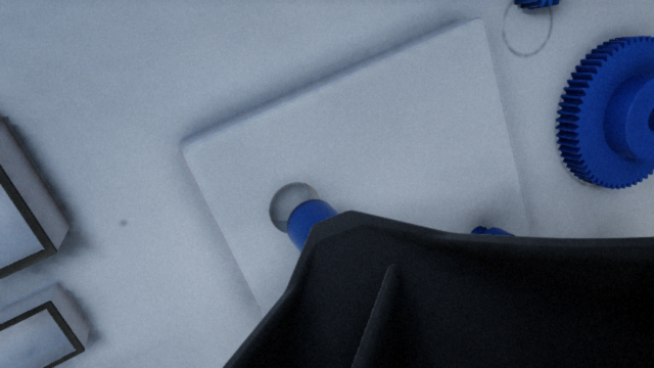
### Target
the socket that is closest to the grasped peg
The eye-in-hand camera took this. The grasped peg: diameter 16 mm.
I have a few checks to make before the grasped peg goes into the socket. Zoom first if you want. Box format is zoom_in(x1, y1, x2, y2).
zoom_in(260, 170, 370, 280)
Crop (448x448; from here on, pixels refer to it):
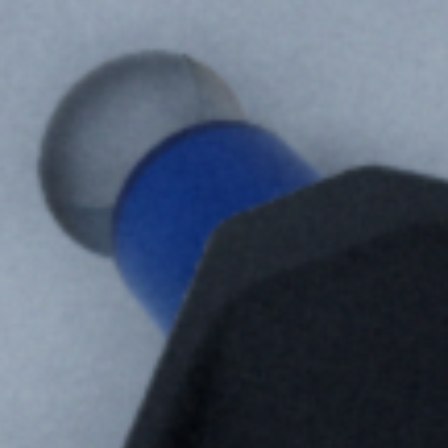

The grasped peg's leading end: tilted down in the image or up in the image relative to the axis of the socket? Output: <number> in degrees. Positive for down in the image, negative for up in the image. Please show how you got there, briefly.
Leading end at [211, 219]
10 mm back along its center line: [259, 271]
If it were straight, that would be at [256, 265]
The difference has a component of 6.5 px down in the image
At about 13.51 px/mm, that's 6.5 / 13.51 = 0.5 mm
Its tail end leans asin(0.5 / 10) = 3° that way, so its leading end points up in the image
Final answer: -3

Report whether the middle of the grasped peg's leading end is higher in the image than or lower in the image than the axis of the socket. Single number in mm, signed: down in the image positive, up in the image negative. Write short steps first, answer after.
Leading end at [211, 219], socket at [147, 158]
Gap along the axis ≈ 8.2 mm
Pushed straight in, it lands at [179, 186]
Its miss has a component of 31.2 px down in the image
Scale that way ≈ 12.24 px/mm
Offset = 31.2 / 12.24 = 2.5 mm
Final answer: 2.5
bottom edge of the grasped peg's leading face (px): [210, 318]
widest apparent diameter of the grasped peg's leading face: 216 px
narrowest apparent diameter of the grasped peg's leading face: 186 px
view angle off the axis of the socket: 24 degrees
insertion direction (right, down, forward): [-0.34, -0.24, 0.91]
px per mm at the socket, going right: 12.5
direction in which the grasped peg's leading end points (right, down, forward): [-0.37, -0.28, 0.89]
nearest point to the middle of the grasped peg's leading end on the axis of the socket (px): [178, 191]
